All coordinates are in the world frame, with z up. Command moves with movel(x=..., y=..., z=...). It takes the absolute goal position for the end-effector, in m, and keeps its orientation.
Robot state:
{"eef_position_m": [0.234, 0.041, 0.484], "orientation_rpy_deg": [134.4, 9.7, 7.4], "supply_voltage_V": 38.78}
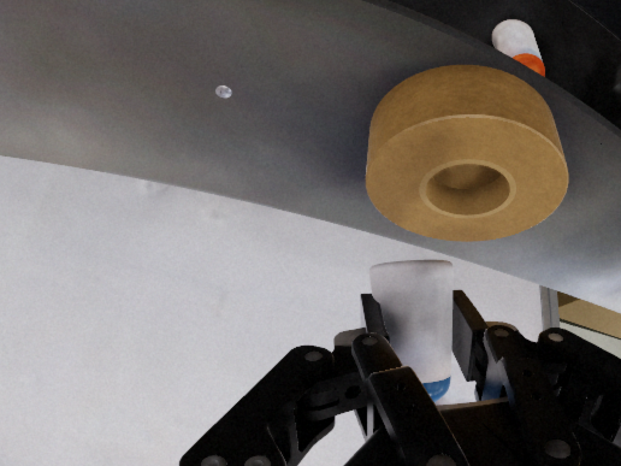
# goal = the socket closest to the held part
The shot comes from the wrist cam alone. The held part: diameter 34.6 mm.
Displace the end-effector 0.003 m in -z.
movel(x=0.234, y=0.041, z=0.481)
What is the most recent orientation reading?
[134.4, 9.7, 7.4]
